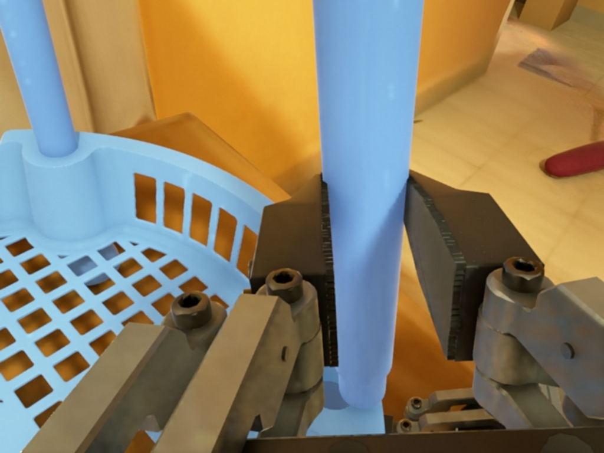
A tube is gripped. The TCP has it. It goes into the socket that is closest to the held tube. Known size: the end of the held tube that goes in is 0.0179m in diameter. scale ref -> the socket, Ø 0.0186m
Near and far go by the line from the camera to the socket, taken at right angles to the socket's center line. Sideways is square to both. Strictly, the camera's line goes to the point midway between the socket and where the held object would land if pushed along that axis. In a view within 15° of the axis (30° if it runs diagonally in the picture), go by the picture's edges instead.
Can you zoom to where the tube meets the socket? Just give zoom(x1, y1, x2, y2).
zoom(270, 243, 480, 453)
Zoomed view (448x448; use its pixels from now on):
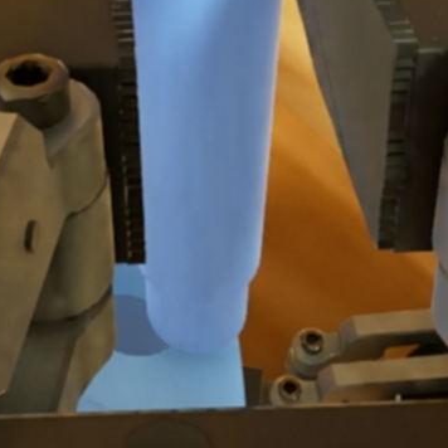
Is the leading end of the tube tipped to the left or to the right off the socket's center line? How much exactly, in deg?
10.5° right
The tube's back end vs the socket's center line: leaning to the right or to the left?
Left
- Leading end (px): (196, 309)
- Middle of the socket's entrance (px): (135, 307)
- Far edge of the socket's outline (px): (150, 266)
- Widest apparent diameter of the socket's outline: 103 px
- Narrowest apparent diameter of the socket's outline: 90 px
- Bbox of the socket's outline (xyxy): [85, 262, 184, 356]
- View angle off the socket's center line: 30.1°
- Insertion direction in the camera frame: [-0.11, 0.73, 0.68]
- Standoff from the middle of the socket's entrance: 3 mm
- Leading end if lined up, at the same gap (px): (137, 299)
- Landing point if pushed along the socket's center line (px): (193, 317)
